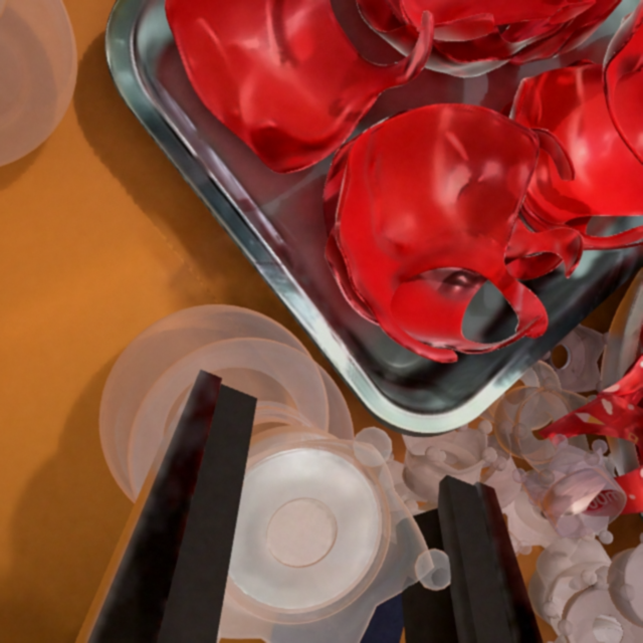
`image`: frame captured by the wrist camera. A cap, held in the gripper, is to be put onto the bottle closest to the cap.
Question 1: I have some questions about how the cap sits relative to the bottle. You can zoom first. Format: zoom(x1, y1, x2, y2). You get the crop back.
zoom(120, 333, 430, 643)
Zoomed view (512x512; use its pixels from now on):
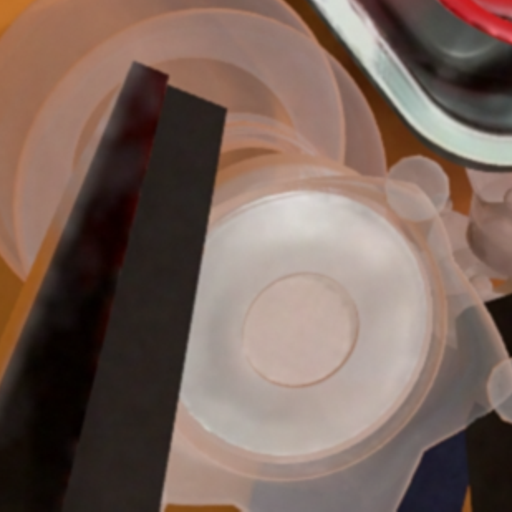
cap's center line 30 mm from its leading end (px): [326, 386]
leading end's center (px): [281, 287]
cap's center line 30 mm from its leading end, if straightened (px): [349, 371]
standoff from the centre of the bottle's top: 29 mm
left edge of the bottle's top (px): [135, 252]
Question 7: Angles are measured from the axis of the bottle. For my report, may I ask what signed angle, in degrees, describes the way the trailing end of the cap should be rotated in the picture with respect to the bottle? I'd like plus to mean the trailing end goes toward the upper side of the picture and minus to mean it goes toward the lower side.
+2.7°
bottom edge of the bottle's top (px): [246, 351]
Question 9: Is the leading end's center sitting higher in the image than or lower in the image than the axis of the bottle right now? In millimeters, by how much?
higher, 2 mm
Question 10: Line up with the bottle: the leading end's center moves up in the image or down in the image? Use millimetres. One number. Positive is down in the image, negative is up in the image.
+2
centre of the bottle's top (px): [246, 243]
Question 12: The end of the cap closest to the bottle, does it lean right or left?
It leans right.
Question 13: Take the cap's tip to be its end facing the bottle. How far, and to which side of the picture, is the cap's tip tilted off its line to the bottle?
5.0° to the right
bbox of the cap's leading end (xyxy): [142, 153, 413, 420]
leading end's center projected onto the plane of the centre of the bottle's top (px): [239, 234]
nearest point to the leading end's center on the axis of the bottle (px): [290, 297]
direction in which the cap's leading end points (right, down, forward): [-0.22, -0.06, 0.97]
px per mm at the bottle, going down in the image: 5.9
